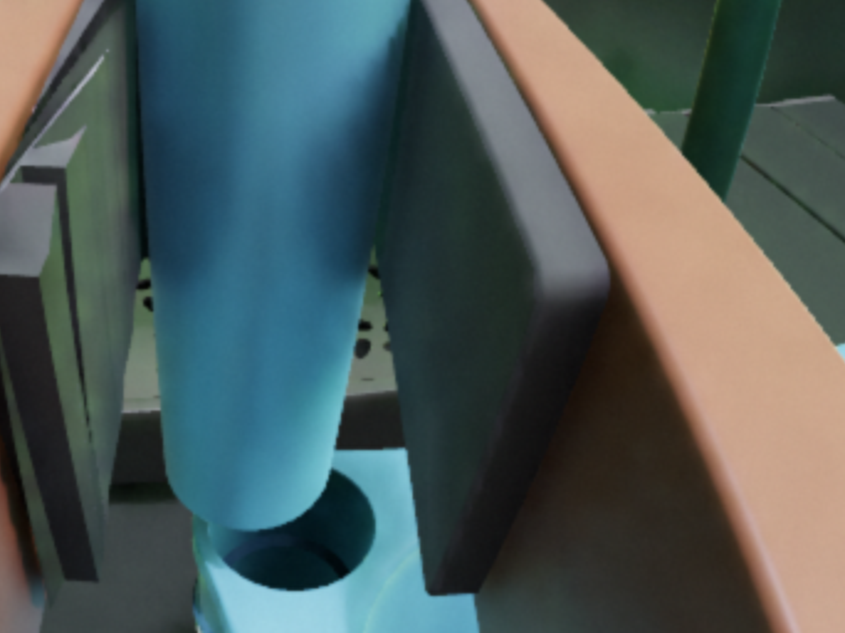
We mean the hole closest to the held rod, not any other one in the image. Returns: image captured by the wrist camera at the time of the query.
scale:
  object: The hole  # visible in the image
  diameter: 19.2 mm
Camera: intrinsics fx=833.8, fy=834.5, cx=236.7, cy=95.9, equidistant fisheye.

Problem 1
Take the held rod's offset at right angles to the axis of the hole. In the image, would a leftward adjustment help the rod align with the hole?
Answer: No
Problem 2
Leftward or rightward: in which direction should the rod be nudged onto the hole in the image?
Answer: Rightward
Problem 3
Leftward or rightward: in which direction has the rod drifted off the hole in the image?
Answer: Leftward
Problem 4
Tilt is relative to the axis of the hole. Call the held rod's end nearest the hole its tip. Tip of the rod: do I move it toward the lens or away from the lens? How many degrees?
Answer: Toward the lens, 2°
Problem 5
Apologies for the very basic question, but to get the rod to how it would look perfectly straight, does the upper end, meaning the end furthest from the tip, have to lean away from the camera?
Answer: Yes
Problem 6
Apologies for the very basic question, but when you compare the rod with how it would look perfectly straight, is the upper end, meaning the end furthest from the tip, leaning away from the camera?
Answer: No
